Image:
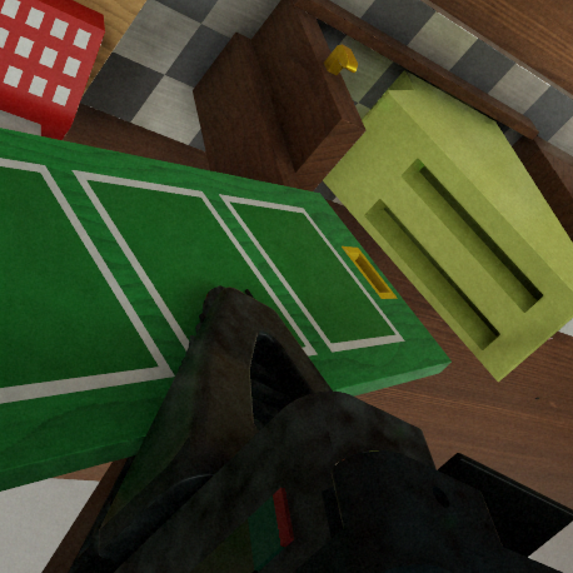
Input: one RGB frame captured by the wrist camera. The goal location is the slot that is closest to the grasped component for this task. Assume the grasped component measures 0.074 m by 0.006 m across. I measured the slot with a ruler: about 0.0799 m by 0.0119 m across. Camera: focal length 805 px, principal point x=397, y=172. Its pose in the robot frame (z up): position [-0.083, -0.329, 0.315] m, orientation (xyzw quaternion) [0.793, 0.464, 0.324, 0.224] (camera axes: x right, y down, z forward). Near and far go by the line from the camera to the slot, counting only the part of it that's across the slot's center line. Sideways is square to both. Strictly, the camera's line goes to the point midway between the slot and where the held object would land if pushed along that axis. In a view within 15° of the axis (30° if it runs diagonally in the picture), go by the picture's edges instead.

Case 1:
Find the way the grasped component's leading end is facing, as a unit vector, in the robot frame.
[0.87, 0.26, -0.41]

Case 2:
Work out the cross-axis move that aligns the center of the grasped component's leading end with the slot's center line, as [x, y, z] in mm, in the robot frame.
[0.0, 1.5, 0.9]

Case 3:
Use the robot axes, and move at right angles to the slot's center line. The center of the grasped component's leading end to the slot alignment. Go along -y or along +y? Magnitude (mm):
1.5 mm +y

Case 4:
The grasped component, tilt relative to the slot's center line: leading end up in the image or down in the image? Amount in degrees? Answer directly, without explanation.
12 degrees down

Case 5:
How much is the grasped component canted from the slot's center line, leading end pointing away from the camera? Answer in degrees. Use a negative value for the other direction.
6

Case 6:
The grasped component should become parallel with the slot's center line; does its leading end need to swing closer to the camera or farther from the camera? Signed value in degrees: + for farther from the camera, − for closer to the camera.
-6

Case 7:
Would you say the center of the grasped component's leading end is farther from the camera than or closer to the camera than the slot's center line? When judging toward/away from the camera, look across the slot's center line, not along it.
Farther

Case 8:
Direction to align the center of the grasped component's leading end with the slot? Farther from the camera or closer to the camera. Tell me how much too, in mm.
1.6 mm closer
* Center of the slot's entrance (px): x=470, y=233
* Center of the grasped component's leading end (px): x=376, y=278
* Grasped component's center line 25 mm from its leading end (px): x=340, y=278
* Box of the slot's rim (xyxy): [400, 157, 544, 313]
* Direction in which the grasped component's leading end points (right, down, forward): [0.41, 0.13, 0.90]
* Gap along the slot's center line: 87.3 mm
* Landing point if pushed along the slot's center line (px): x=466, y=234
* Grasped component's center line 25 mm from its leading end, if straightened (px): x=340, y=296
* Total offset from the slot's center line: 1.8 mm
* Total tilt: 13 degrees
